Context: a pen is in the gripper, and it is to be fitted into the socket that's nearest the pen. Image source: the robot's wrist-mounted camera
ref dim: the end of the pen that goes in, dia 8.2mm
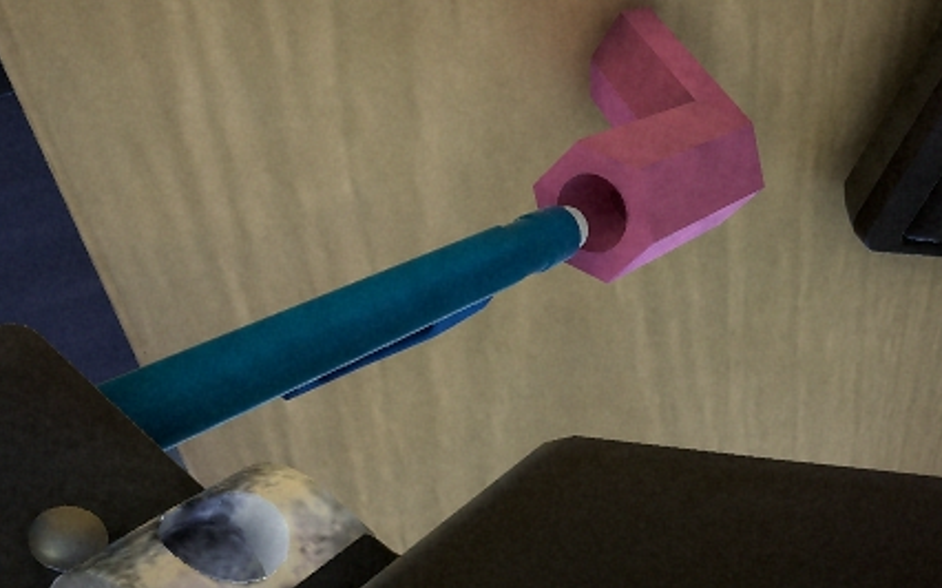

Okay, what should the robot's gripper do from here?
Move the pen 2.6 mm toward the viewer. Then guide it straight in.
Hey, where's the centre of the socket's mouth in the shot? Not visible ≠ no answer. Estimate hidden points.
(591, 213)
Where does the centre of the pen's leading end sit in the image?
(571, 226)
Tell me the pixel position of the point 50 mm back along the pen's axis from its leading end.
(332, 329)
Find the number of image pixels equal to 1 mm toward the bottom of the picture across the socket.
7.0
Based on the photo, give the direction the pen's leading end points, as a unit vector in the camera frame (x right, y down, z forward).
[0.59, -0.27, 0.76]
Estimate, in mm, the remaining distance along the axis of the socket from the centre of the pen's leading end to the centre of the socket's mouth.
2.1 mm
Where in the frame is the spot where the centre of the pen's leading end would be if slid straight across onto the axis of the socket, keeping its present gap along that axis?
(583, 216)
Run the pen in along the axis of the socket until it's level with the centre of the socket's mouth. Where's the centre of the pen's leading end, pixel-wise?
(579, 223)
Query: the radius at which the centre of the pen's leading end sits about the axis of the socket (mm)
2.7 mm
